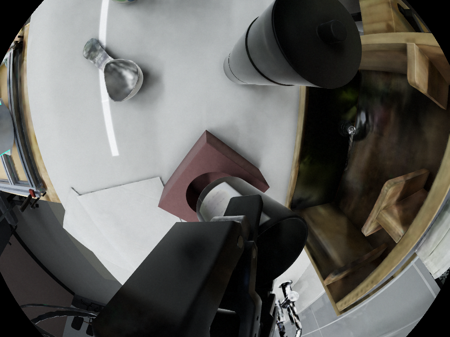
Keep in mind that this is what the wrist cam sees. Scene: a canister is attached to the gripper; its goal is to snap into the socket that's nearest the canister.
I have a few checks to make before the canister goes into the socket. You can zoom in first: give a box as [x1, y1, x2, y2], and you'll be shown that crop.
[100, 117, 320, 337]
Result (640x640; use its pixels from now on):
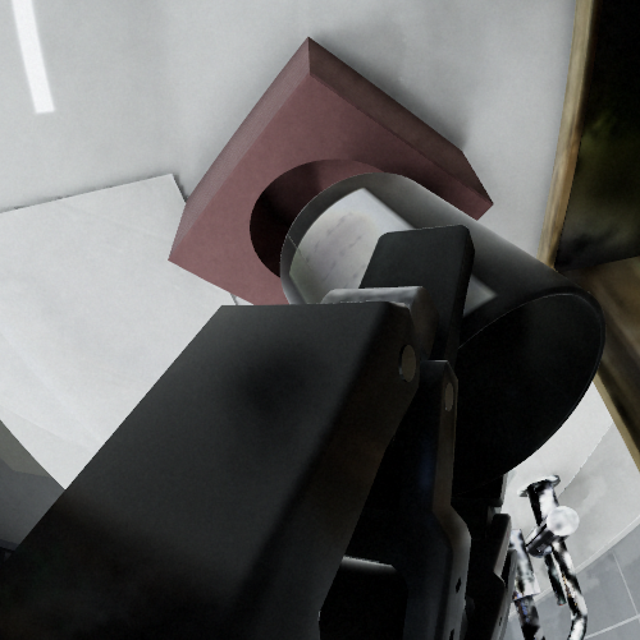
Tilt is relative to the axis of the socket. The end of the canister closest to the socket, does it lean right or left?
It leans left.
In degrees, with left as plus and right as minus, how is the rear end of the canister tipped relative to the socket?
-18°
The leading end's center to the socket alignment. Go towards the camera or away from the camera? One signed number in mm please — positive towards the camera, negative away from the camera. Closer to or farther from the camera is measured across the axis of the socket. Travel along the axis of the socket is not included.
-4.3
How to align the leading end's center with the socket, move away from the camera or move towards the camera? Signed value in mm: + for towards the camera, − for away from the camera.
-4.3
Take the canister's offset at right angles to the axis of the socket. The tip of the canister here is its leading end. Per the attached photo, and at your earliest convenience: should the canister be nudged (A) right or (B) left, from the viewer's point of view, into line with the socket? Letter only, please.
B
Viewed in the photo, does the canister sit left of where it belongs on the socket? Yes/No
No
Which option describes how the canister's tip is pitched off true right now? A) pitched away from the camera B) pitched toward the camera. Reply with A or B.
A
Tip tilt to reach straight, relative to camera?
9° toward the camera.
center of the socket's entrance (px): [332, 231]
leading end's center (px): [363, 253]
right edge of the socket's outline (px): [413, 219]
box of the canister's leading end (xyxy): [278, 171, 438, 325]
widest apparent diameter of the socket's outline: 164 px
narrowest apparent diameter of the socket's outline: 131 px
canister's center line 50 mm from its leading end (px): [436, 332]
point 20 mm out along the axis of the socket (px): [335, 264]
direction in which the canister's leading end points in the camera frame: [-0.40, -0.27, 0.88]
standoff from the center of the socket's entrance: 21.4 mm
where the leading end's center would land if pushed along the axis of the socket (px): [357, 219]
